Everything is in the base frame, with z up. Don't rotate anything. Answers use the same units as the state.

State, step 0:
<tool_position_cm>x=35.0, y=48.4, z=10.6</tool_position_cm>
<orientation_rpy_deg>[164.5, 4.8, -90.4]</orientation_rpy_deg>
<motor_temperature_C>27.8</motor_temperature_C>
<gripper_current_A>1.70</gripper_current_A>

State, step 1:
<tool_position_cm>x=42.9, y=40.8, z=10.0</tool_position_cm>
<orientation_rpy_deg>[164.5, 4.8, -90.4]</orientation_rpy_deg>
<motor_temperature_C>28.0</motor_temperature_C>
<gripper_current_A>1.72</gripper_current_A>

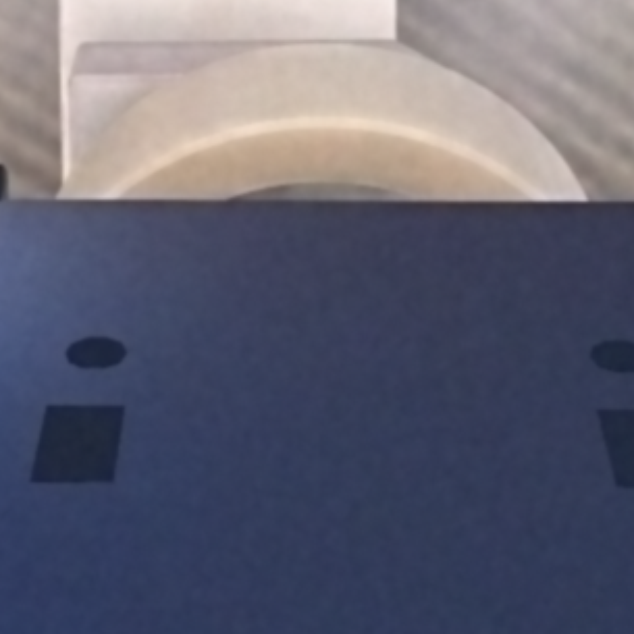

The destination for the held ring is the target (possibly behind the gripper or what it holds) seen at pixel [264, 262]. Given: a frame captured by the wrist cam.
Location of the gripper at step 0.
x=35.0, y=48.4, z=10.6
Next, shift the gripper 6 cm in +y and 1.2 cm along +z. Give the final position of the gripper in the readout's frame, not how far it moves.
x=42.9, y=46.8, z=11.2
